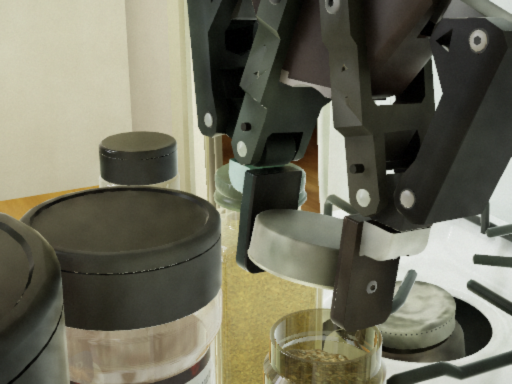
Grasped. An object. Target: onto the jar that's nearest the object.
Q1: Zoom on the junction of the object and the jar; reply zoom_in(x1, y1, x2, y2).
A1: zoom_in(140, 104, 420, 384)
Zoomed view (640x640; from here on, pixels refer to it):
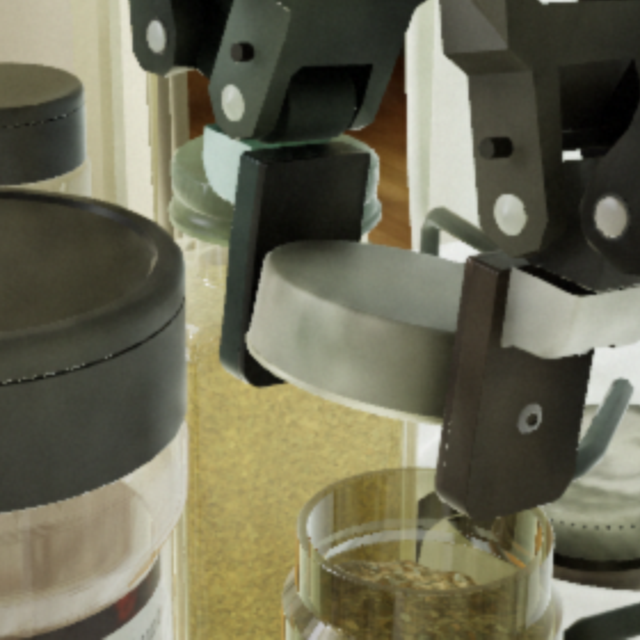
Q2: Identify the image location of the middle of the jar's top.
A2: (424, 526)
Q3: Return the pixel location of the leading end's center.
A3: (394, 371)
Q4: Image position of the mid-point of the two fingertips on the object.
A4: (382, 443)
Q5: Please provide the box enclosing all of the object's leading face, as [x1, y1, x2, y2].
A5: [245, 319, 544, 429]
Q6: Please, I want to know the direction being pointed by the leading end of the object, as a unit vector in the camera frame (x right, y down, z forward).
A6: [-0.19, 0.96, 0.22]
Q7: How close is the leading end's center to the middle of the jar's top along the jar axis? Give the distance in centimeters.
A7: 2.52 cm
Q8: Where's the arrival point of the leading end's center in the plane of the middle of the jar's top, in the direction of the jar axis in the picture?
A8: (390, 521)
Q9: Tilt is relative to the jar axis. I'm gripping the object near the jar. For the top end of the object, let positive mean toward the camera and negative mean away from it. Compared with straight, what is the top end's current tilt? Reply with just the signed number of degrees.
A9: -7.8
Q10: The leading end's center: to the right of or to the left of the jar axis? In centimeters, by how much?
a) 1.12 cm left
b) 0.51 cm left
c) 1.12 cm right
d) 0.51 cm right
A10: b
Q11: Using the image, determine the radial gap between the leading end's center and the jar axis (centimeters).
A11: 0.53 cm
